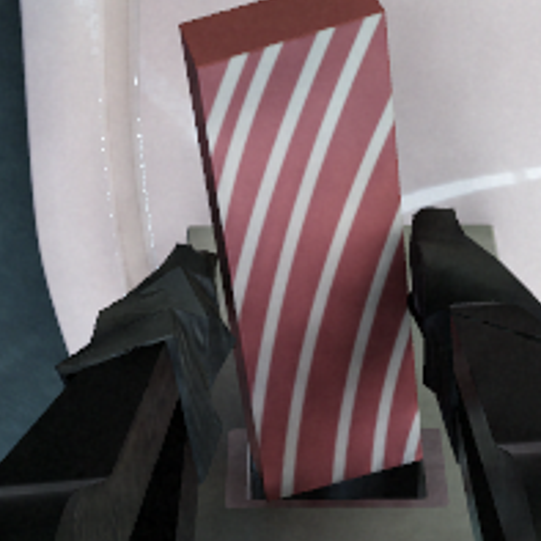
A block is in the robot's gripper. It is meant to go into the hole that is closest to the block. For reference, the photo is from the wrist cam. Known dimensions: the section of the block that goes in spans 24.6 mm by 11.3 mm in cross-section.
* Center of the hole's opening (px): (335, 466)
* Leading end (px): (335, 455)
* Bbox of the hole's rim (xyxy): [246, 435, 427, 499]
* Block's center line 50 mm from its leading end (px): (298, 190)
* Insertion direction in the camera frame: [0.02, 0.86, 0.51]
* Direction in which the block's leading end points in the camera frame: [0.12, 0.84, 0.53]
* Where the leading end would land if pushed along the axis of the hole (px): (335, 465)
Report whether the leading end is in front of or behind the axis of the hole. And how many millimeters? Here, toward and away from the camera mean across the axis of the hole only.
0 mm
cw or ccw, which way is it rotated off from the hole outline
ccw
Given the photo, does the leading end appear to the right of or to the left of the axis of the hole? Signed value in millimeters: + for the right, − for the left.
0
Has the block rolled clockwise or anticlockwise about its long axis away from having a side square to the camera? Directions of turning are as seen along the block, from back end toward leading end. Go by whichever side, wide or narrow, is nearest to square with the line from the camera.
Anticlockwise
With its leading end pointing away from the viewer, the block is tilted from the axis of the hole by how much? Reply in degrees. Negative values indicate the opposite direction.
2
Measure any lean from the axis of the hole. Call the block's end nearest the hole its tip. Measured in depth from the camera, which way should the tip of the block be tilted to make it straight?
Toward the camera
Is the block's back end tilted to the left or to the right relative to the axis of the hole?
Left
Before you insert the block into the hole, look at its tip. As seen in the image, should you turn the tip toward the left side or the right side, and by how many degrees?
The left side, 6 degrees
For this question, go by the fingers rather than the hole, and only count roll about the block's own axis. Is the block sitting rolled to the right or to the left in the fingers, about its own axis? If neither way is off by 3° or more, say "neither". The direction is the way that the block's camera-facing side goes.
Right
